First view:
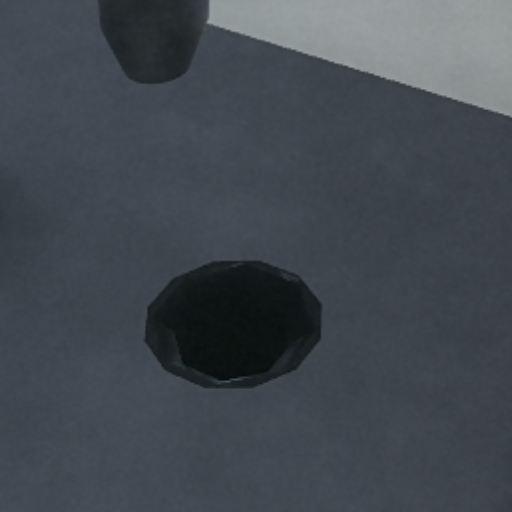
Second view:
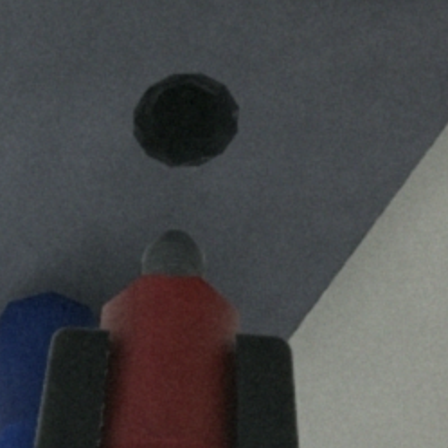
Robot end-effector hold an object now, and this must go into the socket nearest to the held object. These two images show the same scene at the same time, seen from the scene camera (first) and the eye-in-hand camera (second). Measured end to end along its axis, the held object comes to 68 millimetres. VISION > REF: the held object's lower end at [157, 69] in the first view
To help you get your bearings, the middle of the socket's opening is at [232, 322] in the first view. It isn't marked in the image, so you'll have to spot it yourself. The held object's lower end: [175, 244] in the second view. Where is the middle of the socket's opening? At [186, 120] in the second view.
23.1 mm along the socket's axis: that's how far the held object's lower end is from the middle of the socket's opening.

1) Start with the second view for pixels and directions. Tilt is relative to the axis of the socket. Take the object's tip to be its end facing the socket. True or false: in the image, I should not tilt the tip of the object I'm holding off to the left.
False
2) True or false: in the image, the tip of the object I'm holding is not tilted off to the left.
True
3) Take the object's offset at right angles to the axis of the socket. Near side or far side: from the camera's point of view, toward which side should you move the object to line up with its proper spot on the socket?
Near side
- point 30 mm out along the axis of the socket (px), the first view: [230, 14]
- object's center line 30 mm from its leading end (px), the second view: [166, 397]
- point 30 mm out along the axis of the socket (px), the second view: [211, 235]
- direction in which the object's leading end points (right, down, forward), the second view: [0.02, -0.47, 0.88]
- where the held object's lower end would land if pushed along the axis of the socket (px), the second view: [159, 156]
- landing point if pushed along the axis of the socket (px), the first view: [169, 292]
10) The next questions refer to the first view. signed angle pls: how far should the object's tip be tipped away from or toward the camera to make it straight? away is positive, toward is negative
+7.3°
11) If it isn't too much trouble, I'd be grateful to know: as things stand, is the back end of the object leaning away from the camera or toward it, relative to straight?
Away
